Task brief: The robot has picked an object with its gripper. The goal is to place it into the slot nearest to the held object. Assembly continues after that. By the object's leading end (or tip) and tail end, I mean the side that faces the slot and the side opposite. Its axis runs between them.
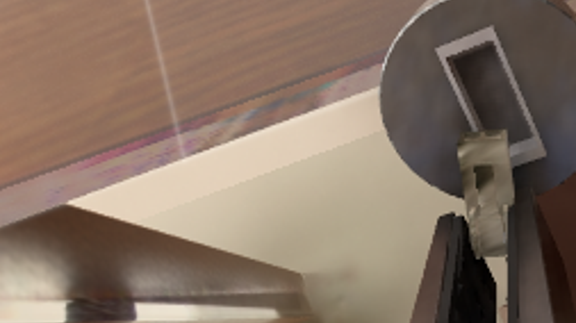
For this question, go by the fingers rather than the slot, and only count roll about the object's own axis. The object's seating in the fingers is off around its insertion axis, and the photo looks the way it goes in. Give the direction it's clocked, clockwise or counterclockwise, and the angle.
clockwise, 15°
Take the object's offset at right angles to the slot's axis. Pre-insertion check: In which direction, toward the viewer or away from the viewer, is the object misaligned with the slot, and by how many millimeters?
Away from the viewer, 18.6 mm
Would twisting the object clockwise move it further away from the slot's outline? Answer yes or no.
Yes
